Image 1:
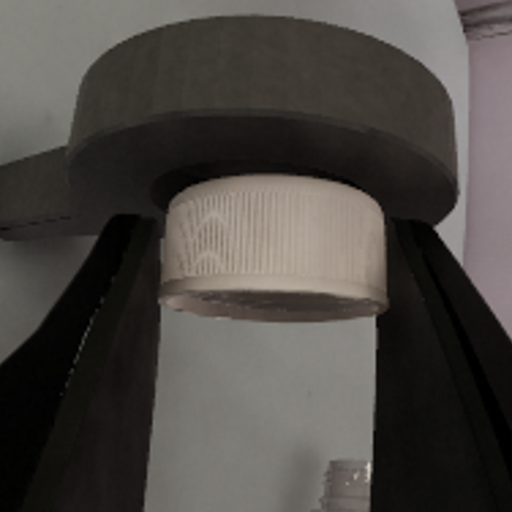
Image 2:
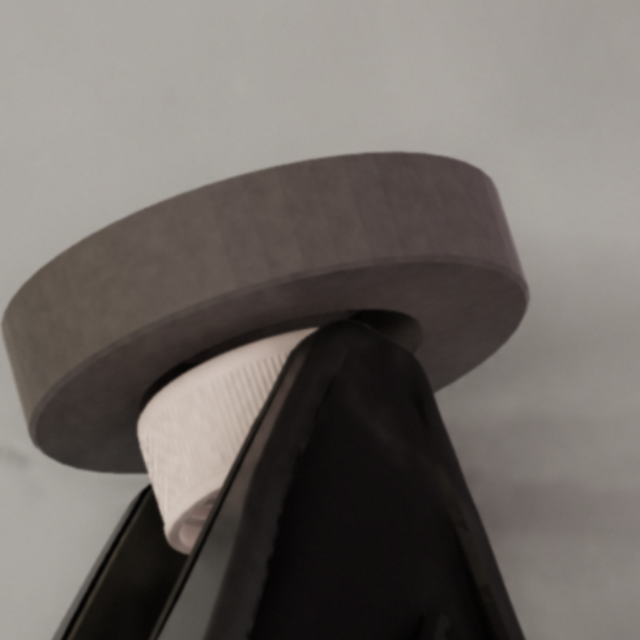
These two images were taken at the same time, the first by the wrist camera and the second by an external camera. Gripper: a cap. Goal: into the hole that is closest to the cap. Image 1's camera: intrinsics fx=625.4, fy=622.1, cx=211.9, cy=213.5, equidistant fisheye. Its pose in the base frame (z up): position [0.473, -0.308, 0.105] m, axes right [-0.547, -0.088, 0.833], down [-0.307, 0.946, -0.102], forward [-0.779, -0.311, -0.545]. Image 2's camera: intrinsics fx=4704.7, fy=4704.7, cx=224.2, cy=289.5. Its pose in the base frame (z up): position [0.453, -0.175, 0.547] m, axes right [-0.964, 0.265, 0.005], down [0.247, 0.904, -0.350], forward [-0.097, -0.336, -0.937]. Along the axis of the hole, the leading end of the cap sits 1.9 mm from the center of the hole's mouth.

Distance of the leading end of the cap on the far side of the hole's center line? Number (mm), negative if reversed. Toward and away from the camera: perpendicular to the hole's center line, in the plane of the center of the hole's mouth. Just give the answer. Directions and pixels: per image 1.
-4.6
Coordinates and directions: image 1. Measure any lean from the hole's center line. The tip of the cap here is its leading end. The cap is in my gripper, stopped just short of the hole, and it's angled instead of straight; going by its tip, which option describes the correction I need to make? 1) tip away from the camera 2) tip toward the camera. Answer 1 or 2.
1
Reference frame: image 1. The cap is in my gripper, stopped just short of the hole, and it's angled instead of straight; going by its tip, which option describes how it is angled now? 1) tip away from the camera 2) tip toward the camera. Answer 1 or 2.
2
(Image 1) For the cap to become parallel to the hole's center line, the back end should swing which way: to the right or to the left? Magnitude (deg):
left, 1.7°
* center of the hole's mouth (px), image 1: [259, 204]
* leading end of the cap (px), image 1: [275, 207]
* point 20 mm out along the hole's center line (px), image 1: [249, 342]
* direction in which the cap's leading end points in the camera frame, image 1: [0.06, -0.96, 0.28]
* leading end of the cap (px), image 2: [261, 381]
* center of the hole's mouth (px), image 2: [281, 371]
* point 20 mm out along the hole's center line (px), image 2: [331, 540]
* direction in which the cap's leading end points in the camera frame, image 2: [-0.30, -0.89, 0.34]
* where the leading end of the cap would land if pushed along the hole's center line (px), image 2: [257, 365]
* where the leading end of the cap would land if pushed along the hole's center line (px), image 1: [276, 194]
